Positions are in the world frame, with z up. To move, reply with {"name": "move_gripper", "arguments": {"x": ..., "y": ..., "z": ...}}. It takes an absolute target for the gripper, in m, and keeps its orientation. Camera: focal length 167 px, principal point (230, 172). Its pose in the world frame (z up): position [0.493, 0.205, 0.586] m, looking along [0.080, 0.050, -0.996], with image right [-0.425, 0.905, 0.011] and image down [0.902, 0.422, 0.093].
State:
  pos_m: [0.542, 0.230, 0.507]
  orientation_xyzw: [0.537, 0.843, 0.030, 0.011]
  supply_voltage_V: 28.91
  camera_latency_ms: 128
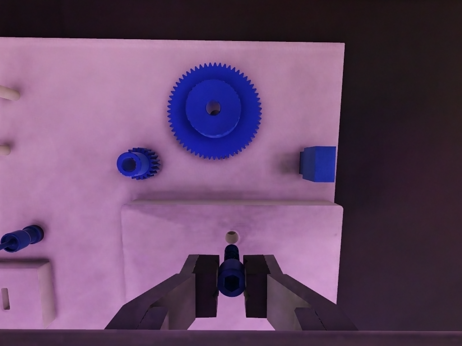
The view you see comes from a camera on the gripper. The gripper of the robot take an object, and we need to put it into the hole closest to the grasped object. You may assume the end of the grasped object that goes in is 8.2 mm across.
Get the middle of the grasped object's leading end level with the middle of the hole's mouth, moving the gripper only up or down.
{"name": "move_gripper", "arguments": {"x": 0.542, "y": 0.230, "z": 0.491}}

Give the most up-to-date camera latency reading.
128 ms
